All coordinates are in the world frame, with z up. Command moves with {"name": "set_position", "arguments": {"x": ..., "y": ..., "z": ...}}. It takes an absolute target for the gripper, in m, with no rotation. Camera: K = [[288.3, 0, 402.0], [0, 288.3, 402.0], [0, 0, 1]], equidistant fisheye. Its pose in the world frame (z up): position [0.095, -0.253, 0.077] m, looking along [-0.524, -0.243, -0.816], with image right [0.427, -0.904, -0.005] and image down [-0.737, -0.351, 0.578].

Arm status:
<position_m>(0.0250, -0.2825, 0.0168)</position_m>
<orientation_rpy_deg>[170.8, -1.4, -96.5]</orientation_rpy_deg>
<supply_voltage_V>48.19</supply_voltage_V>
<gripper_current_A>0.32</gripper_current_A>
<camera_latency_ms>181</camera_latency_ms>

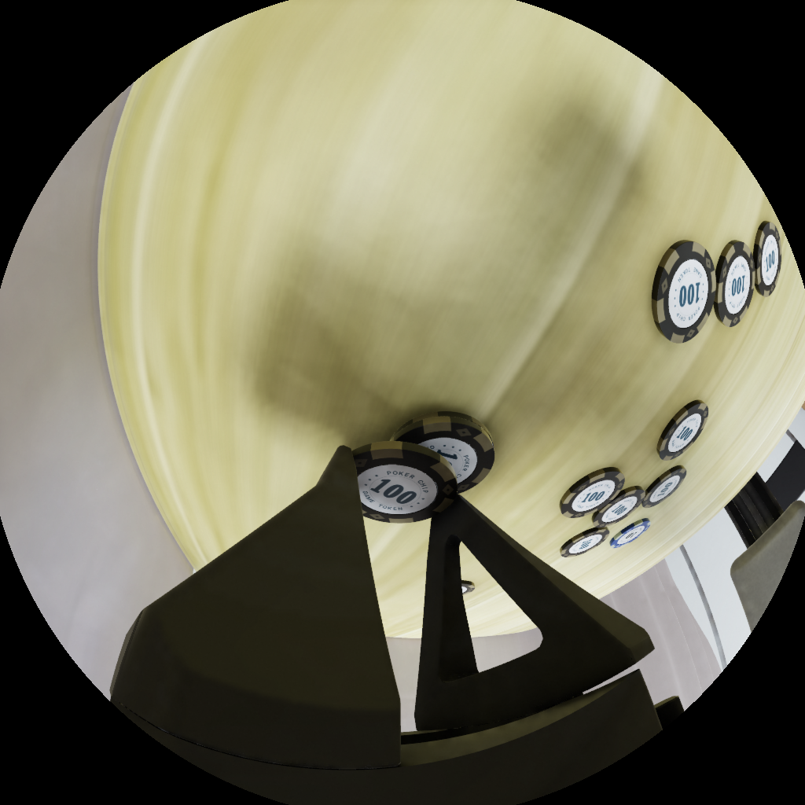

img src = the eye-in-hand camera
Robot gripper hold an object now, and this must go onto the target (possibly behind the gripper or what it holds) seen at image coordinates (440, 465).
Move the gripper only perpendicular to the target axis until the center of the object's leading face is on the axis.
{"name": "set_position", "arguments": {"x": 0.0304, "y": -0.2974, "z": 0.0168}}
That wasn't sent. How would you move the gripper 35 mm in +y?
{"name": "set_position", "arguments": {"x": 0.0250, "y": -0.2475, "z": 0.0168}}
